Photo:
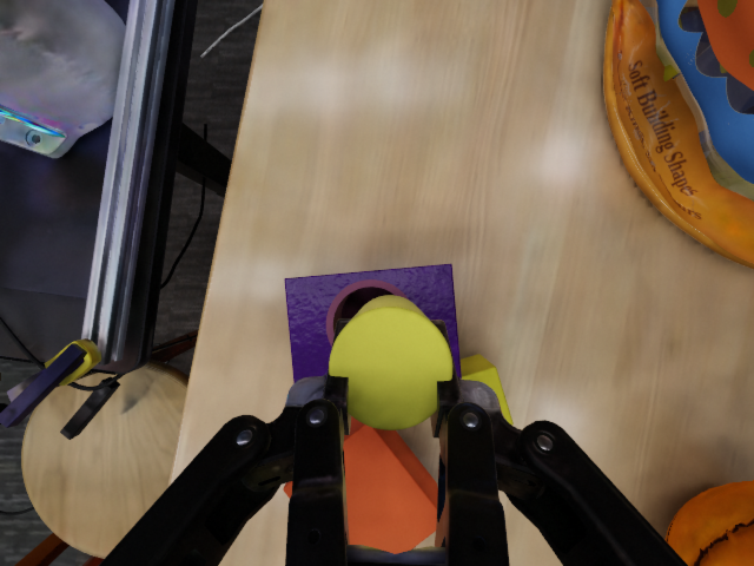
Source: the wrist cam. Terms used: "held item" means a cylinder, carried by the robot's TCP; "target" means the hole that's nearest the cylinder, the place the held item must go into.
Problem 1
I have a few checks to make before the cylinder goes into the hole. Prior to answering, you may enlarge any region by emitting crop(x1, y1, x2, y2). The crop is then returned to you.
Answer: crop(290, 200, 500, 410)
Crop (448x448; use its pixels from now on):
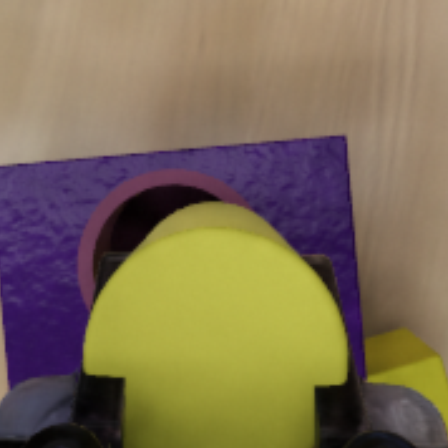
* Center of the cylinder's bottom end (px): (214, 281)
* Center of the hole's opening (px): (173, 266)
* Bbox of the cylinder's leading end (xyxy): [135, 201, 293, 359]
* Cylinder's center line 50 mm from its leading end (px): (215, 323)
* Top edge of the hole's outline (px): (173, 184)
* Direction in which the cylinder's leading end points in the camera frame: [0.03, -0.01, 1.00]
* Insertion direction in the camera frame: [0.02, -0.02, 1.00]
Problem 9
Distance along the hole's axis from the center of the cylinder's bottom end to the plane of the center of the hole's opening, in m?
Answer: Unclear when looking along the axis: about 0.0000 to 0.0160 m. A look from the side would settle it.
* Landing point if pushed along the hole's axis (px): (214, 280)
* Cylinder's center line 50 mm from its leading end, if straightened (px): (218, 324)
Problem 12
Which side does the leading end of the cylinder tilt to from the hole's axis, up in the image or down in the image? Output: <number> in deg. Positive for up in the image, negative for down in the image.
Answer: 0
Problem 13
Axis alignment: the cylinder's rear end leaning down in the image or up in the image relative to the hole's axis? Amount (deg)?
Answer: 0°
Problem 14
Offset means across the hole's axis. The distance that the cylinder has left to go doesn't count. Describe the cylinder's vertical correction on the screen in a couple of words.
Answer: Move it up
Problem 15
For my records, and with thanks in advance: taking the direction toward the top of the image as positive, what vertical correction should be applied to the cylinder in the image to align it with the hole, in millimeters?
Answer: +3.7 mm
